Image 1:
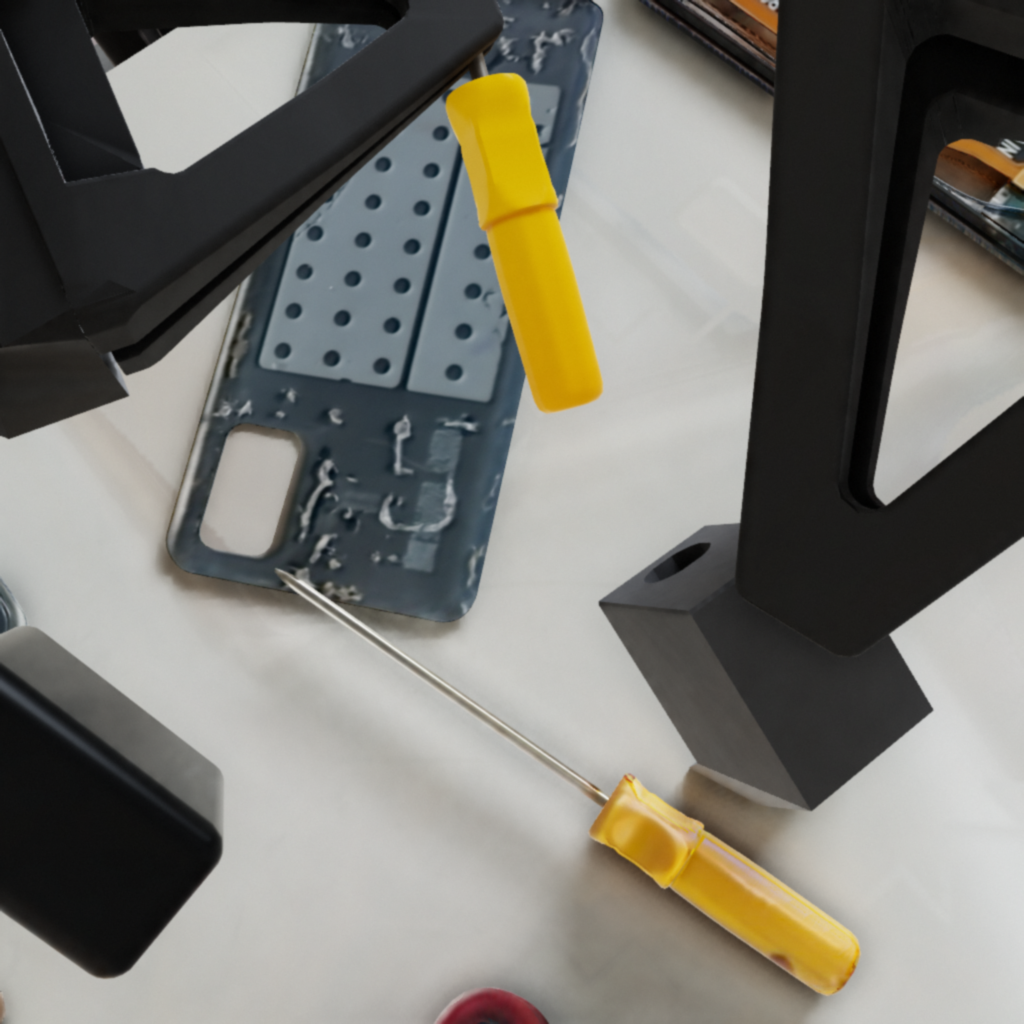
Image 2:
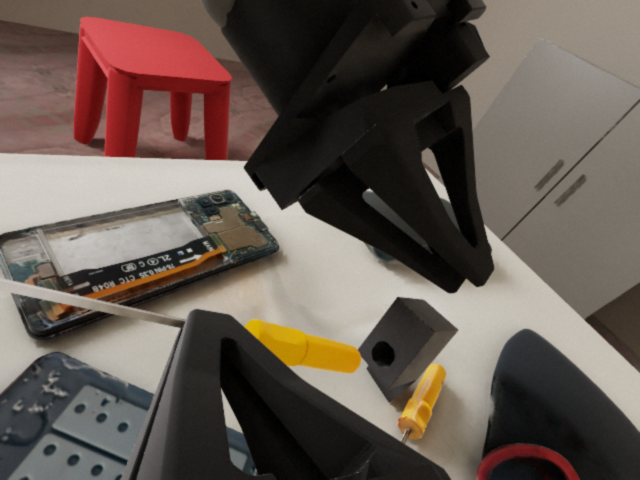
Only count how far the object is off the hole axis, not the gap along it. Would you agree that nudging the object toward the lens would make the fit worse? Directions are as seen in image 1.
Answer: Yes
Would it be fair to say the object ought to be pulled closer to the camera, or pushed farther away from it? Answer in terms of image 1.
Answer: pushed
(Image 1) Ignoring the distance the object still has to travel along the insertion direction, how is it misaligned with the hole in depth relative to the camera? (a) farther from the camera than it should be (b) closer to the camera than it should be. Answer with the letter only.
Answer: b
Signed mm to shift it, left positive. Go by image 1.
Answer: -1.2 mm
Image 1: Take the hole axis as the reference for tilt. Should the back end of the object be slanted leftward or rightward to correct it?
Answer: It should be slanted leftward.
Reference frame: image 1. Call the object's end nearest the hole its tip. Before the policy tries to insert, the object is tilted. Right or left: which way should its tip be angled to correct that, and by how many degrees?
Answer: Right, 16 degrees
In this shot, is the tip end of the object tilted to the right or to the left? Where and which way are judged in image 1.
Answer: It's tilted to the left.
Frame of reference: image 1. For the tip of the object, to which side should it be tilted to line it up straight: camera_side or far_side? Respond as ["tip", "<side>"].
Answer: ["tip", "far_side"]
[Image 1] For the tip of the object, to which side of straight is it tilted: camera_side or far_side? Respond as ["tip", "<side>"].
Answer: ["tip", "camera_side"]
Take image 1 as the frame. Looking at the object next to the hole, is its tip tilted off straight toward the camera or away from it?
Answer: Its tip is tilted off toward the camera.
